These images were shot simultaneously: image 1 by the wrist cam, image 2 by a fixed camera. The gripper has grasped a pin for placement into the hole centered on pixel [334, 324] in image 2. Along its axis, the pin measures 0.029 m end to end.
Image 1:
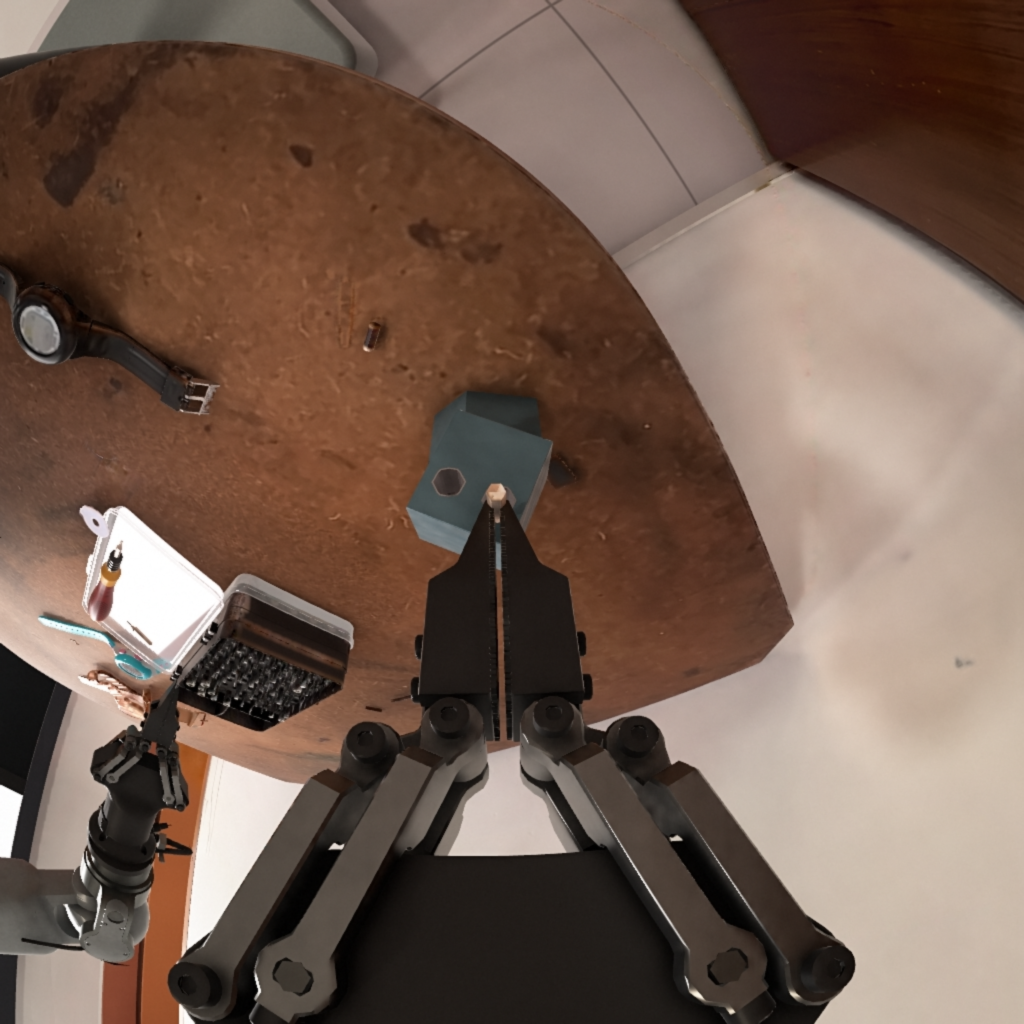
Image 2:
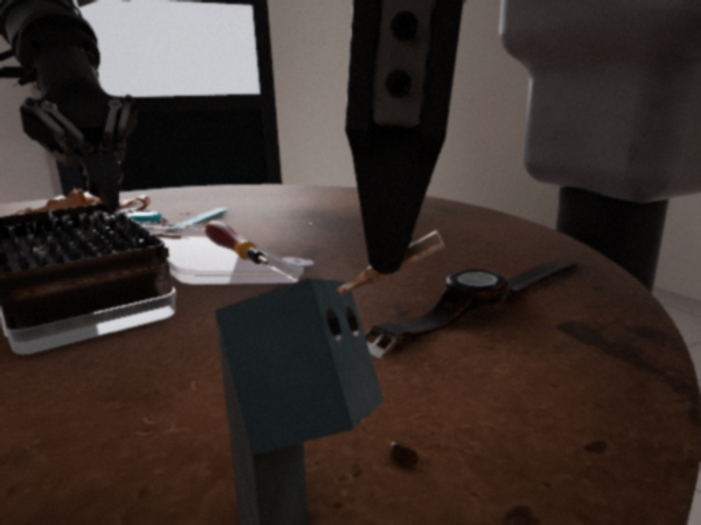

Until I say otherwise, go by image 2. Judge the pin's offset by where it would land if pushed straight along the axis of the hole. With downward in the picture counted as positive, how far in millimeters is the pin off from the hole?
-7.4 mm
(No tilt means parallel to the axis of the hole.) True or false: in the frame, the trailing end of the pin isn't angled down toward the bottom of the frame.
True
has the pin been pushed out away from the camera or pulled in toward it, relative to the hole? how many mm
pulled in toward the camera, 2.1 mm
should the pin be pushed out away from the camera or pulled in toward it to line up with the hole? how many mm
pushed out away from the camera, 2.1 mm
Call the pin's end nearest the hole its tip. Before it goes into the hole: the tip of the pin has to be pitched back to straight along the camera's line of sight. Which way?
Toward the lens
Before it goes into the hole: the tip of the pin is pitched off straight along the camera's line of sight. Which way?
Away from the lens
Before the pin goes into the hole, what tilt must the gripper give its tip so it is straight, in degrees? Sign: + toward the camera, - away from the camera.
+3°
